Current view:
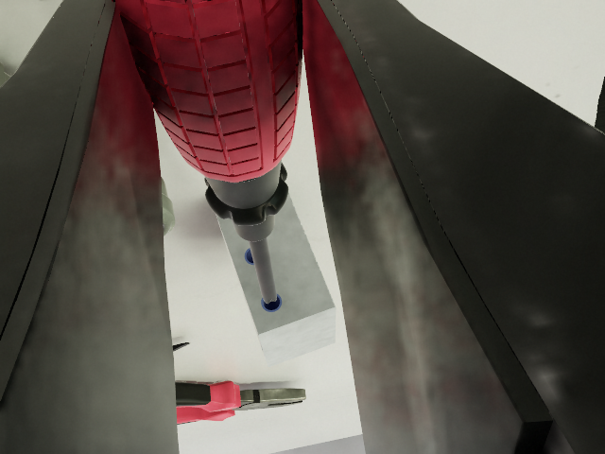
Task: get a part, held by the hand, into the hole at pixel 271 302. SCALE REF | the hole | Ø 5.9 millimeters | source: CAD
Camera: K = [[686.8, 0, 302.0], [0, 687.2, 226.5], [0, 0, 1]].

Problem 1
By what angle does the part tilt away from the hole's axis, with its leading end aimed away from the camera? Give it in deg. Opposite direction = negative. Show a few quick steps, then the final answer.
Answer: If it were straight, the part would be seen about 21° from end-on
It's seen about 15° from end-on
Its rear end leans 21 - 15 = 6° towards the camera, so its leading end points away from the camera
Final answer: +6

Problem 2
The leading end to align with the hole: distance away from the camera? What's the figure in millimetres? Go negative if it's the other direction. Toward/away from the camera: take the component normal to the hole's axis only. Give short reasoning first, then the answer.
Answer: Leading end at (270, 299), hole at (271, 302)
Gap along the axis ≈ 27.7 mm
Pushed straight in, it lands at (276, 328)
Its miss has a component of 26.3 px towards the camera
Scale that way ≈ 2.73 px/mm
Offset = 26.3 / 2.73 = 9.6 mm
Final answer: +9.6

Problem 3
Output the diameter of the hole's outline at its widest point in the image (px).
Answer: 17 px

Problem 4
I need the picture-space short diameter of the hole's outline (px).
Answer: 16 px

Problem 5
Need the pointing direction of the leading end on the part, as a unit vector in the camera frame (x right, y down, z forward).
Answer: [0.01, 0.35, 0.94]

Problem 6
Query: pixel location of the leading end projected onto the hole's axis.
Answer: (264, 271)
